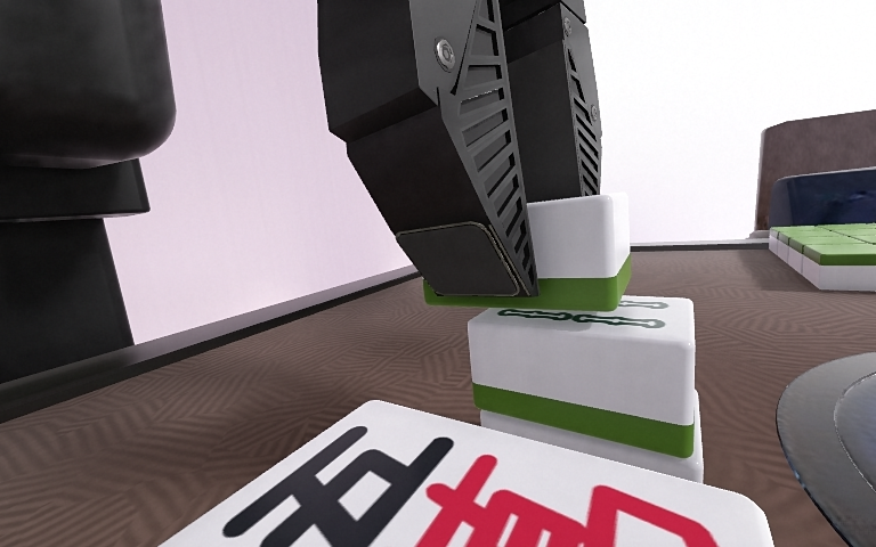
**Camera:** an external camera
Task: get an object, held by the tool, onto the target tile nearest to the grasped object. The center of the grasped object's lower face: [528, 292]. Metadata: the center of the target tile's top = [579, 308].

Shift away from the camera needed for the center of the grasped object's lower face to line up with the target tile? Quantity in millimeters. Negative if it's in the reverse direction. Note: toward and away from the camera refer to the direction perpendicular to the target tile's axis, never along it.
-5.8

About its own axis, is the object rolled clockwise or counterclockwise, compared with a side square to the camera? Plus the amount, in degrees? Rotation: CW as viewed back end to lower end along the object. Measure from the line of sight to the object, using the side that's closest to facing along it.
clockwise, 19 degrees

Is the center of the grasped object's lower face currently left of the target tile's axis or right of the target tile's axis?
left

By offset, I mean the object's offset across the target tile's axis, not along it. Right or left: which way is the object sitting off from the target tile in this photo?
left

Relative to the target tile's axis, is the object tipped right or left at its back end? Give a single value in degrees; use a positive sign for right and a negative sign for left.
-1

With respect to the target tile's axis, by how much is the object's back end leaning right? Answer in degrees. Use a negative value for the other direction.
-1

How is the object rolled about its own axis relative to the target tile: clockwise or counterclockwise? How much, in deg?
counterclockwise, 2 degrees

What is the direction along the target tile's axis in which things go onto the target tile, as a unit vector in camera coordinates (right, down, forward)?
[0.10, 0.98, 0.17]

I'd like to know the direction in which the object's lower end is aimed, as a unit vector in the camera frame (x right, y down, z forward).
[0.12, 0.98, 0.16]

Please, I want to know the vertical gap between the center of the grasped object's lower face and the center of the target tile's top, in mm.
3.4 mm

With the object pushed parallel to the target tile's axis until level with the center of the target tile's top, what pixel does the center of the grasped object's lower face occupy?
[529, 303]
